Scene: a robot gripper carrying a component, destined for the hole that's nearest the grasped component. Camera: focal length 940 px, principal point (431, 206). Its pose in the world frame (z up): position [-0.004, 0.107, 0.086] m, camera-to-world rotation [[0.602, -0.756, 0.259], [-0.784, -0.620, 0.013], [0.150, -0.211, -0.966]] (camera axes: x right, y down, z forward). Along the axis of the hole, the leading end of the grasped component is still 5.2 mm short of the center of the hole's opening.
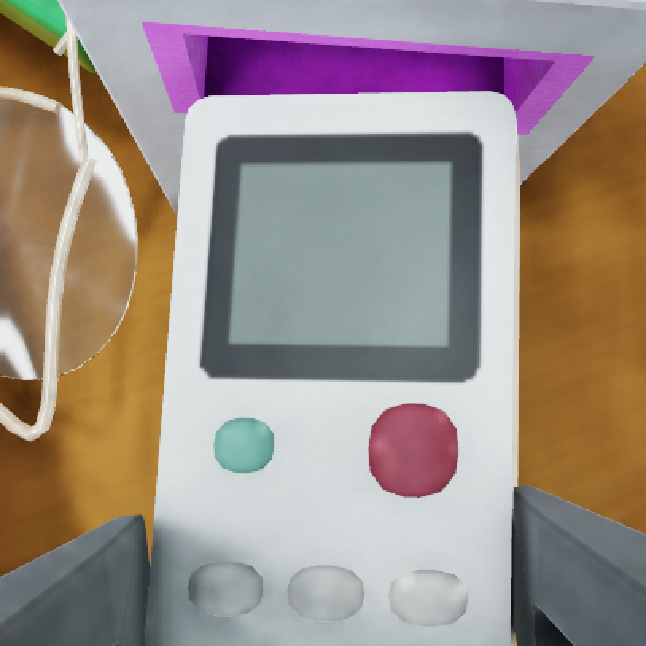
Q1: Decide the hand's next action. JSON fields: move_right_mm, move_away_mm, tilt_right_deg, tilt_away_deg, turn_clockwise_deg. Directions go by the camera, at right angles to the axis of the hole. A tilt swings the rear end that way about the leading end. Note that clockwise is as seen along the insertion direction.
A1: {"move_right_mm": -0.3, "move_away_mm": 0.2, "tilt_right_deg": 0, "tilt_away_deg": 0, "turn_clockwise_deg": 15}
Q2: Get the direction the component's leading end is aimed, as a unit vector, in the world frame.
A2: [0.81, 0.59, 0.00]
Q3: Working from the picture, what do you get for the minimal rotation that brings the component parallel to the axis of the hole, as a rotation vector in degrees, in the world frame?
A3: [0, 0, 0]
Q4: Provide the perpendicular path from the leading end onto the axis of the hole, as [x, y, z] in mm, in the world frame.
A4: [-0.2, 0.3, -0.2]
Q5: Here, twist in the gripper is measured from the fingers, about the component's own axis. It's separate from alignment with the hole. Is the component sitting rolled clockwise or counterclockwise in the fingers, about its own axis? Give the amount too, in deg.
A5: Counterclockwise, 12 degrees
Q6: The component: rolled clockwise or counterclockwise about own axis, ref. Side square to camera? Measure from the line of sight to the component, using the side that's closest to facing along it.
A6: Counterclockwise
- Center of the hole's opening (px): (364, 87)
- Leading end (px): (365, 124)
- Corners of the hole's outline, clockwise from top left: (182, 33), (555, 61), (504, 128), (202, 109)
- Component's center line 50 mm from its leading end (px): (349, 522)
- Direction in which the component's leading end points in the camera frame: [0.02, -0.98, 0.22]
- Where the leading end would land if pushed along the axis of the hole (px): (367, 86)
